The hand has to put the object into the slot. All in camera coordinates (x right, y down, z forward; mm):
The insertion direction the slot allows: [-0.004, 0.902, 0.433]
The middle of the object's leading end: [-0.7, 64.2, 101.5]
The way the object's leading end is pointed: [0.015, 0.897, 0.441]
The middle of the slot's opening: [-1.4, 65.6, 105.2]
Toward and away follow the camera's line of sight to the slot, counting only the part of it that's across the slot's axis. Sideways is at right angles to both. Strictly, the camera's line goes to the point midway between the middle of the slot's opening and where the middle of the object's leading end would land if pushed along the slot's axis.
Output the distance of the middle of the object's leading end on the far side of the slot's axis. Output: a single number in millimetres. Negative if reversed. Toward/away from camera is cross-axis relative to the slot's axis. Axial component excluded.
-2.8
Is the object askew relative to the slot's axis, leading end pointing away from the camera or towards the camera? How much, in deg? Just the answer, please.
1° away
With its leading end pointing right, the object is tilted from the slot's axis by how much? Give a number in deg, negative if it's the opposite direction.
1
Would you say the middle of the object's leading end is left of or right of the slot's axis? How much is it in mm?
0.7 mm right
